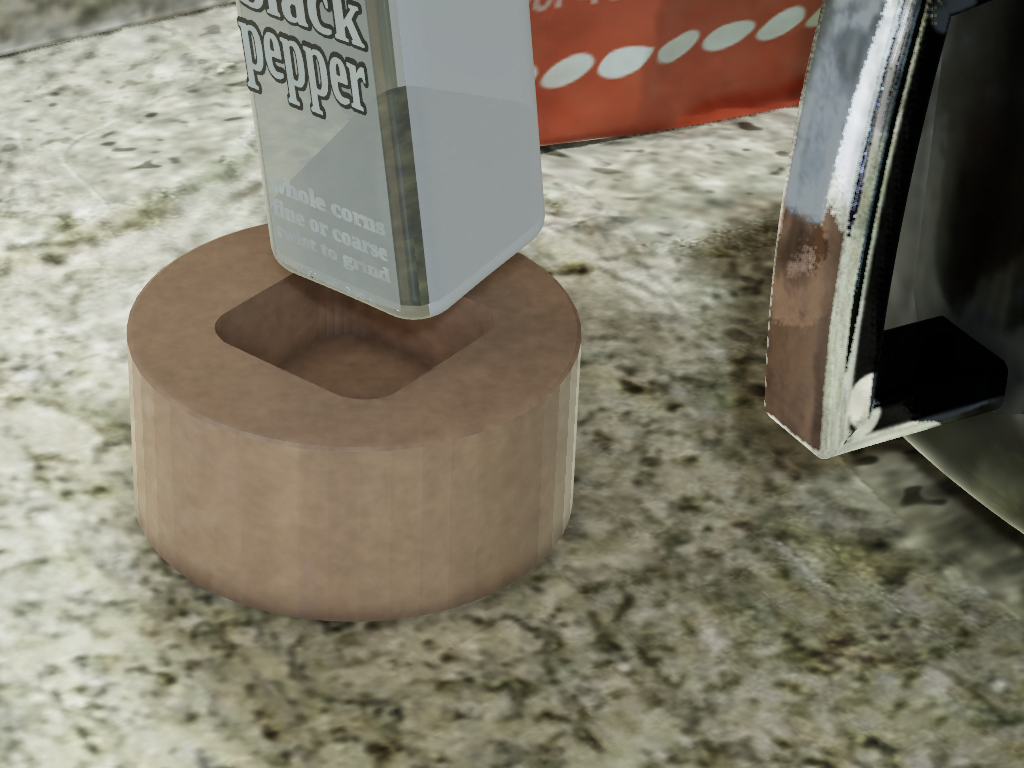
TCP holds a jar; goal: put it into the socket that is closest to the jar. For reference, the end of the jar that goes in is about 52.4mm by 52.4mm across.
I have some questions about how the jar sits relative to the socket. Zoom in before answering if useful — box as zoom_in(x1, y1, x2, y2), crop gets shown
zoom_in(150, 0, 730, 580)
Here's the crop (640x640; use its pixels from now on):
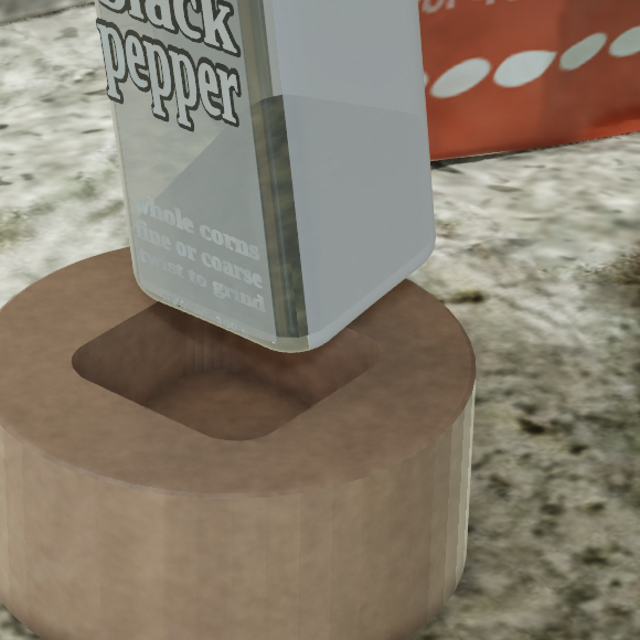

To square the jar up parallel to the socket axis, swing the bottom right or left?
Left

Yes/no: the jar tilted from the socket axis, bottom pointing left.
No

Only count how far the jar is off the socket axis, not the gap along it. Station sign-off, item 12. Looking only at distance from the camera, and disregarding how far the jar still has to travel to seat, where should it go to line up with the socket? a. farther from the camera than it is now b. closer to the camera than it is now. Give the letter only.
b

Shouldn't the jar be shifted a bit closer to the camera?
Yes

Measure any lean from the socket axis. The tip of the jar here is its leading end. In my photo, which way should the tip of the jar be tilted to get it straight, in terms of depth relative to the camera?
Toward the camera

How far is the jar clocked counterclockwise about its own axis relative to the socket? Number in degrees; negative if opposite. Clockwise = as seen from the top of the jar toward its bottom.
-0.9

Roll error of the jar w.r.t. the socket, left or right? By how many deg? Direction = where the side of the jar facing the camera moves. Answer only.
0.9° left
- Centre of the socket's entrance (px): x=226, y=356
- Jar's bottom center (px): x=286, y=272
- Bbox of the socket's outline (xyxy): [50, 270, 399, 451]
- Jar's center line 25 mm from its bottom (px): x=275, y=177
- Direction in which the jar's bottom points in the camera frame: [0.07, 0.78, 0.62]
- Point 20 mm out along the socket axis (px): x=226, y=277
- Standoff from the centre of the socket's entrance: 18 mm
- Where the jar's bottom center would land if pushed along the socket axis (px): x=284, y=343
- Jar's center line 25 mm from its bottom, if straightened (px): x=287, y=170
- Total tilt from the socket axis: 8.5°
